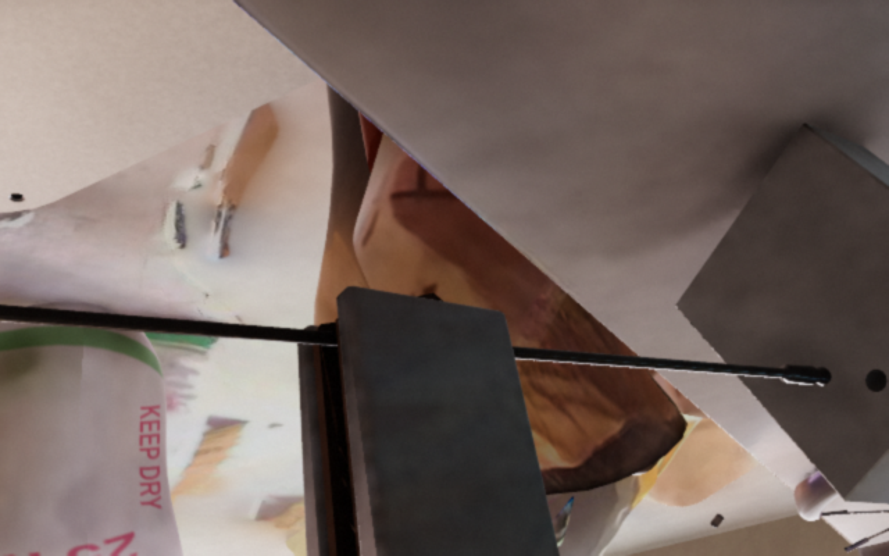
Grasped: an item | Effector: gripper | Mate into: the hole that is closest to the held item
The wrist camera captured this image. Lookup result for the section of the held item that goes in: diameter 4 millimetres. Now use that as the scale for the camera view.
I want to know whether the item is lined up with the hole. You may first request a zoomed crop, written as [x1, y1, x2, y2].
[689, 270, 889, 470]
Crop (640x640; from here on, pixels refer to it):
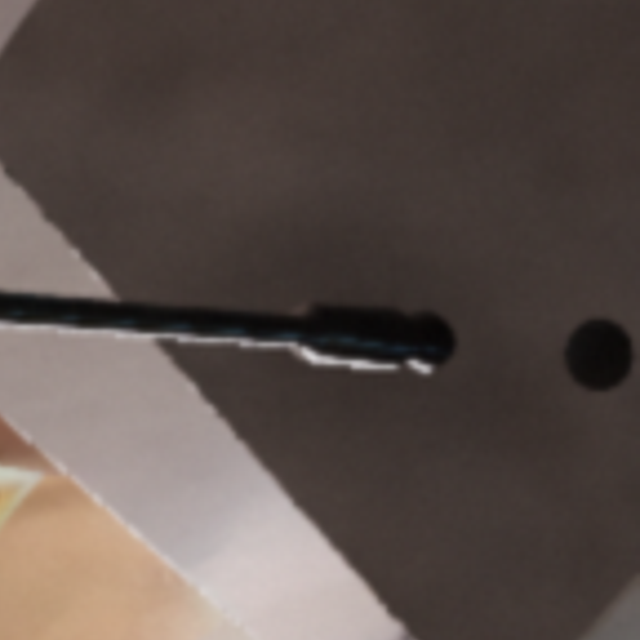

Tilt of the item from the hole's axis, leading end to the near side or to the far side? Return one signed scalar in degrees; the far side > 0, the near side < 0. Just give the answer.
0.7

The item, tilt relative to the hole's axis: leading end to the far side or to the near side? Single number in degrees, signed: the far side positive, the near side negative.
0.7

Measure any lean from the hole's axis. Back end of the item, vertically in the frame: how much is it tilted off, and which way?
3.4°, down

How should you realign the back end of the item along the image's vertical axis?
Tilt it up

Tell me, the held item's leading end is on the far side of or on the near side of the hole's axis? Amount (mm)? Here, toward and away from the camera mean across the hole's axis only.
Far side, 7.1 mm

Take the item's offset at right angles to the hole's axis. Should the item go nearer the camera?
Yes

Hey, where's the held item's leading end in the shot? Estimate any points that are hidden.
(439, 341)

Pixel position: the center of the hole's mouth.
(598, 354)

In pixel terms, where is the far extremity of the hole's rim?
(565, 348)

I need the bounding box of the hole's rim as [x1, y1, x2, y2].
[565, 318, 632, 391]

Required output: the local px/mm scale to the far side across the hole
14.7

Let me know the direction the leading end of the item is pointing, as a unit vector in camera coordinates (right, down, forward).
[0.82, 0.10, 0.56]

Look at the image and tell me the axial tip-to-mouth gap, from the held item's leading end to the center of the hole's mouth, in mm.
6.2 mm

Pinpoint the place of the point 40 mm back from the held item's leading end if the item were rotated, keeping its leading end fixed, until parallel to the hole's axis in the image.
(17, 267)

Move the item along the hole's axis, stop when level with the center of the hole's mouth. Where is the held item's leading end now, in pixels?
(496, 352)

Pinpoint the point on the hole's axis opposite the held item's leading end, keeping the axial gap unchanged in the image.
(541, 344)

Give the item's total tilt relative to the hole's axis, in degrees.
3.5 deg
